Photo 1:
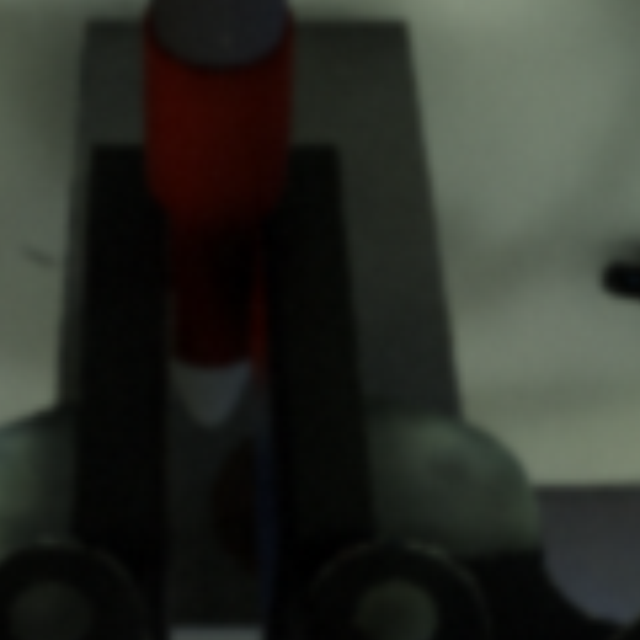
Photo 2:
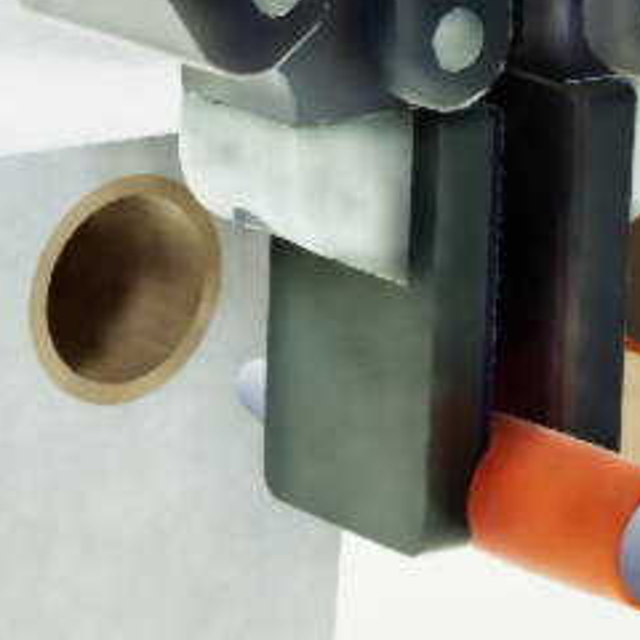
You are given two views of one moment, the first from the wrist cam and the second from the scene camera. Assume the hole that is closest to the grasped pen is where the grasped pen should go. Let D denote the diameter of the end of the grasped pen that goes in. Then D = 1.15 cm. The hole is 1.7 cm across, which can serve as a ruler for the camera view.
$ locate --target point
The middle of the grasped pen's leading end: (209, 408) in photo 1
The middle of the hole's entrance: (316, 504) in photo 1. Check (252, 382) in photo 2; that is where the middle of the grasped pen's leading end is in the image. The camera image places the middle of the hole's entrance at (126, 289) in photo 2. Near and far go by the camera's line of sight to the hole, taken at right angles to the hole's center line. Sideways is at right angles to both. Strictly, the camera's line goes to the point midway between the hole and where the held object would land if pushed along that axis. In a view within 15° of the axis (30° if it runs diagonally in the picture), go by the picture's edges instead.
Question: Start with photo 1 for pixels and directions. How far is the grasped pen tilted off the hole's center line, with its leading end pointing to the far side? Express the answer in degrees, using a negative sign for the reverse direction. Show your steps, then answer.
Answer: Leading end at (209, 408)
50 mm back along its center line: (216, 61)
If it were straight, that would be at (216, 42)
The difference has a component of 19.1 px to the near side
At about 9.31 px/mm, that's 19.1 / 9.31 = 2.1 mm
Its tail end leans asin(2.1 / 50) = 2° that way, so its leading end points to the far side
Answer: 2

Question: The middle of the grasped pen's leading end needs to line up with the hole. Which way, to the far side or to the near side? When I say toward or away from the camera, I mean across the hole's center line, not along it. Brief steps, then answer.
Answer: Photo 1: leading end at (209, 408), hole at (316, 504)
Photo 2: leading end at (252, 382), hole at (126, 289)
Let g be the gap along the axis, d the offset away from photo 1's camera, and s the offset to the right in photo 1
s ≈ -11.1 mm
In photo 1 it looks 8.1 mm out along the axis: 0.49 g + 0.87 d + 0.06 s = 8.1
In photo 2 it looks 2.8 mm across the axis (down is positive): 0.93 d + 0.36 s = 2.8
Solving: g = 4.9 mm, d = 7.3 mm
Answer: Near side
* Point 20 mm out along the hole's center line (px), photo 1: (330, 394)
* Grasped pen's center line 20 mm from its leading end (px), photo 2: (396, 438)
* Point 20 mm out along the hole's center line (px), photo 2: (267, 353)
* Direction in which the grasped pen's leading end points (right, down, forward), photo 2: [-0.58, -0.20, 0.79]
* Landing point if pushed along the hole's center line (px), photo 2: (217, 366)
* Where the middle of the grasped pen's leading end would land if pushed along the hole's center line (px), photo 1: (209, 434)

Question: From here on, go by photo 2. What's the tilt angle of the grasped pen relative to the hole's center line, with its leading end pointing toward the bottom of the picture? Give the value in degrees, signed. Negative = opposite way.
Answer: 2

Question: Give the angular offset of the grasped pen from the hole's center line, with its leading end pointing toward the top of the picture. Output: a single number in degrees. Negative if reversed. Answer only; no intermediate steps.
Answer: -2

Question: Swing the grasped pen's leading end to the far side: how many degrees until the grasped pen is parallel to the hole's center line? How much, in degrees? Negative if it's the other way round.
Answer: -1

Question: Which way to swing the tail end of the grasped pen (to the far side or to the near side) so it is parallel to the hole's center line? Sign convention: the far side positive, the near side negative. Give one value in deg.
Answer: 1
